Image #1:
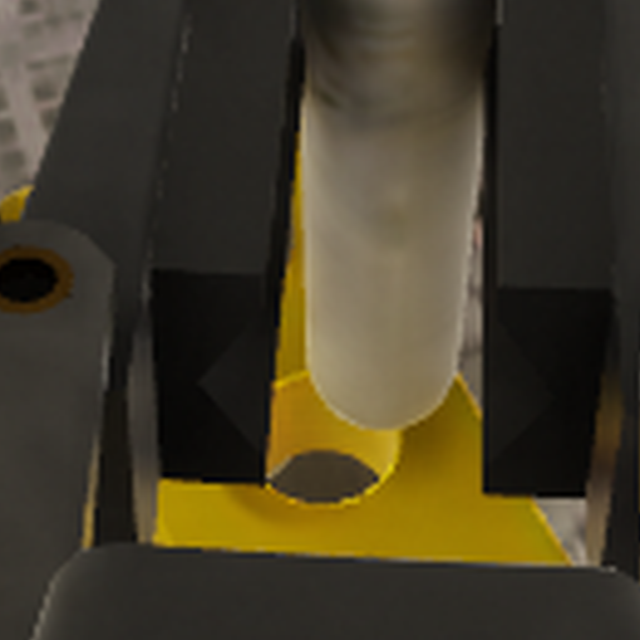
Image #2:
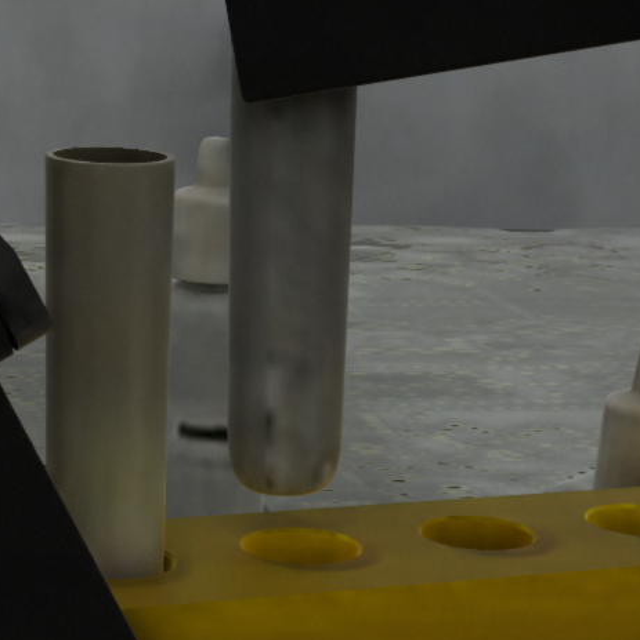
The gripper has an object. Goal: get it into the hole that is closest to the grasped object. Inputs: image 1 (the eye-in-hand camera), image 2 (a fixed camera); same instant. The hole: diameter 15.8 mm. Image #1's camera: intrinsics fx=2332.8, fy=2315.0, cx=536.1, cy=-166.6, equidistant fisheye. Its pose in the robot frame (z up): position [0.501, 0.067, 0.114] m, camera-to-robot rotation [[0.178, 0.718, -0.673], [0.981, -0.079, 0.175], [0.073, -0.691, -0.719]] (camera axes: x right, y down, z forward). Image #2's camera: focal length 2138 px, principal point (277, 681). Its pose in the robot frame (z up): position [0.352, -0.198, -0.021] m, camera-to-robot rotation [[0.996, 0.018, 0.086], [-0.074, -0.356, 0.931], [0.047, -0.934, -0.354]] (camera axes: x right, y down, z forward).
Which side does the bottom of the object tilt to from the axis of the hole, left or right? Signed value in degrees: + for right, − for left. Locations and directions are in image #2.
1
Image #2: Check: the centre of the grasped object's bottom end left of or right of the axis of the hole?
Left
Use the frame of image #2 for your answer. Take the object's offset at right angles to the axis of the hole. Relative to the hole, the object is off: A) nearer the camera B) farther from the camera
B
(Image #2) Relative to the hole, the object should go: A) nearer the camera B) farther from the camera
A
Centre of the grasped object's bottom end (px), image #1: (381, 384)
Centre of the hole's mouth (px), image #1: (321, 437)
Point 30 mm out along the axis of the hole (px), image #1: (321, 289)
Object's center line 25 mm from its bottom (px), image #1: (387, 251)
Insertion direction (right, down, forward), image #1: [-0.07, 0.69, 0.72]
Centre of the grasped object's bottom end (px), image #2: (283, 487)
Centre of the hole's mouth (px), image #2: (301, 545)
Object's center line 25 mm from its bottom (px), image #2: (288, 309)
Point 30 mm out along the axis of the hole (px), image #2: (312, 329)
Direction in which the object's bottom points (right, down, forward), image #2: [-0.02, 0.94, 0.35]
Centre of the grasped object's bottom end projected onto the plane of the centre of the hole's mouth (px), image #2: (281, 531)
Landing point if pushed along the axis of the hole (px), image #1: (380, 413)
